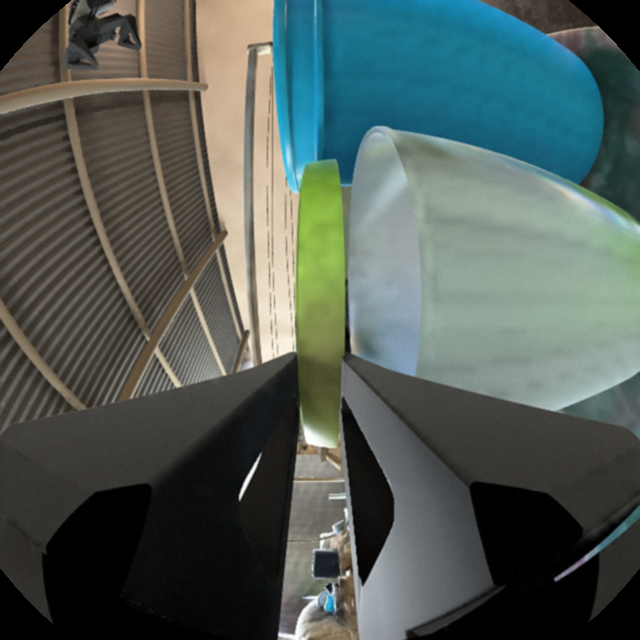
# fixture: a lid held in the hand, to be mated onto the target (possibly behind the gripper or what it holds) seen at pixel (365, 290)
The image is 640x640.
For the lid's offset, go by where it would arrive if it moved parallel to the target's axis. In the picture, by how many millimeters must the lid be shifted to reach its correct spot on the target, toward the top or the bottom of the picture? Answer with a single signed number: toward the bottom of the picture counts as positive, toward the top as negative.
-5.9 mm
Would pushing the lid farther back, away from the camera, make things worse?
Yes
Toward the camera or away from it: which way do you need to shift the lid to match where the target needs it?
Toward
